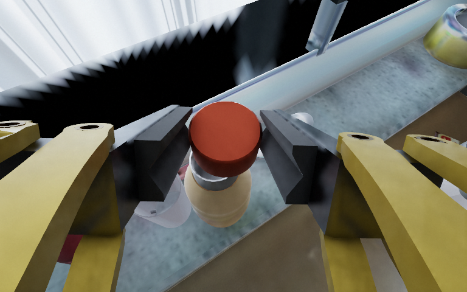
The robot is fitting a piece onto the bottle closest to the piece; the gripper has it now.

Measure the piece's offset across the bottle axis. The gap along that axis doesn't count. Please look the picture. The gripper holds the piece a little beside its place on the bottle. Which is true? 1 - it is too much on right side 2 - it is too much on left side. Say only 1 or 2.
1
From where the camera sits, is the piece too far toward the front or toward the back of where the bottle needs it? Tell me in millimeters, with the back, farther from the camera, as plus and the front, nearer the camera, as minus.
-3.2 mm
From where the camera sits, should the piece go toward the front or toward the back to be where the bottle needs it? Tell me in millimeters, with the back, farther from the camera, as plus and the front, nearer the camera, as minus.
+3.2 mm
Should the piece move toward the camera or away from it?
away
